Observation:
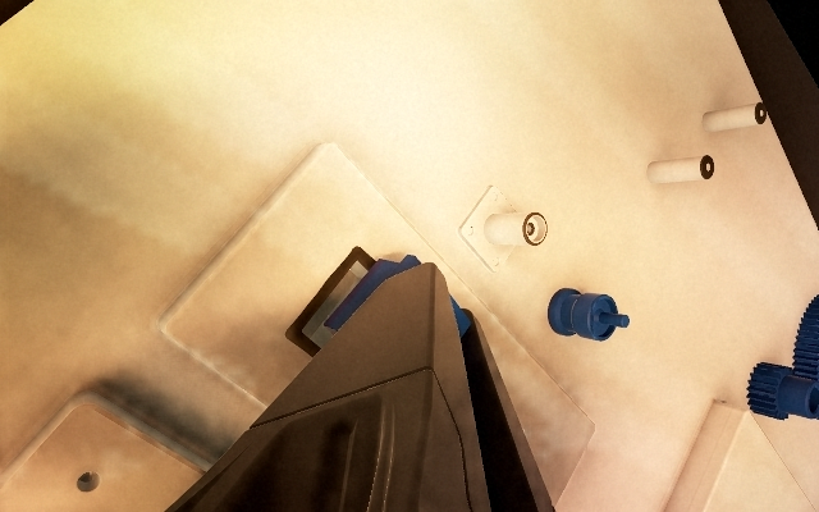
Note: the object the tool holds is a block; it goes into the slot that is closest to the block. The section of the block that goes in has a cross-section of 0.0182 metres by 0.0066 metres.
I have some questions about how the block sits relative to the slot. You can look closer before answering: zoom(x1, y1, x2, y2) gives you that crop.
zoom(240, 190, 420, 370)
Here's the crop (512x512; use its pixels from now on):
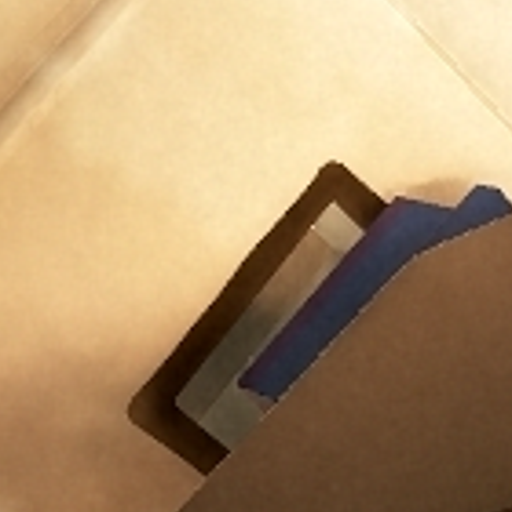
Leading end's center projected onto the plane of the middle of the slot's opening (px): (316, 309)

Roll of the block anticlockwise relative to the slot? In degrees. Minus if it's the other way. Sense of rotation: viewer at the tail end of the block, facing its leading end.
-3.4

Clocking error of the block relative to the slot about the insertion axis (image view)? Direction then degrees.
CW 3.4 deg
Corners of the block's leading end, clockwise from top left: (397, 194), (445, 254), (290, 440), (235, 383)

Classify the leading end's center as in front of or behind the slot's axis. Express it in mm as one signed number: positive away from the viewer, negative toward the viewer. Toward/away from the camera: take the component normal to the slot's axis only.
1.8

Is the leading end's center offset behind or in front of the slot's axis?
Behind
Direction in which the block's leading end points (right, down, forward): [-0.62, -0.12, 0.78]

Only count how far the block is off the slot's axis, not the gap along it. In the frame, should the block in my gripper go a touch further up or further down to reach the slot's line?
down

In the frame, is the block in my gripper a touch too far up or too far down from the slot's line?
up

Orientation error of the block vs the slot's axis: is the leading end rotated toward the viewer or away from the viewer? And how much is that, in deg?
Toward, 6.8 deg
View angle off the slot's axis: 26.4 deg
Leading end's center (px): (344, 316)
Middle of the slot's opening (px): (289, 327)

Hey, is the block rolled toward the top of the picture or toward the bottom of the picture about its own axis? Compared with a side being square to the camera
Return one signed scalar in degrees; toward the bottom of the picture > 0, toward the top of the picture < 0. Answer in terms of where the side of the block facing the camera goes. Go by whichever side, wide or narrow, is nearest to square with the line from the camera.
-25.3
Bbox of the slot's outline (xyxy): [170, 196, 398, 462]
